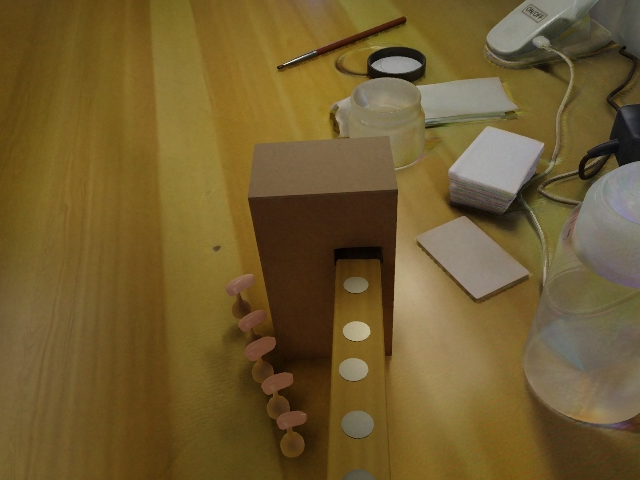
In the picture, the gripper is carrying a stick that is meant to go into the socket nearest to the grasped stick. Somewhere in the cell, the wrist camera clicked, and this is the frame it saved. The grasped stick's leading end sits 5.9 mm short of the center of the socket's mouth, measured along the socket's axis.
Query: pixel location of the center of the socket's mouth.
[358, 256]

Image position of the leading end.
[358, 265]

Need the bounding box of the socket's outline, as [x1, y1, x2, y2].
[333, 245, 383, 266]

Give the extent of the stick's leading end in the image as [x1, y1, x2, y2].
[336, 258, 380, 273]

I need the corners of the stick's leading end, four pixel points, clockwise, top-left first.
[336, 258], [380, 258], [379, 273], [336, 273]

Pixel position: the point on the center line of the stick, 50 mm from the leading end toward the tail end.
[358, 356]

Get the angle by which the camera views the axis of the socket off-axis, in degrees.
46 deg

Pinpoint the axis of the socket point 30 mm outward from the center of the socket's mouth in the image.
[362, 311]

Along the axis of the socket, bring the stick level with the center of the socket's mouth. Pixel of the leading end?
[357, 255]

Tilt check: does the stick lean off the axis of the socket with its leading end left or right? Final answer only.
Right

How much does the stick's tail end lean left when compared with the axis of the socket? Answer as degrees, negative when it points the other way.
3

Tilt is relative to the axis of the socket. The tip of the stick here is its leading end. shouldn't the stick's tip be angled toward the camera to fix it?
yes

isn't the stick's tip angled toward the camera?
no

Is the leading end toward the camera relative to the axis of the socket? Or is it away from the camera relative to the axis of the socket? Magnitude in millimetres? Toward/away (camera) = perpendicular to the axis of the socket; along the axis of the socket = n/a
0 mm

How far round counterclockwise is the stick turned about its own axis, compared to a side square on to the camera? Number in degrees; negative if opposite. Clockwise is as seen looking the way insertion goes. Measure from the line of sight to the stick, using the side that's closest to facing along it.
0
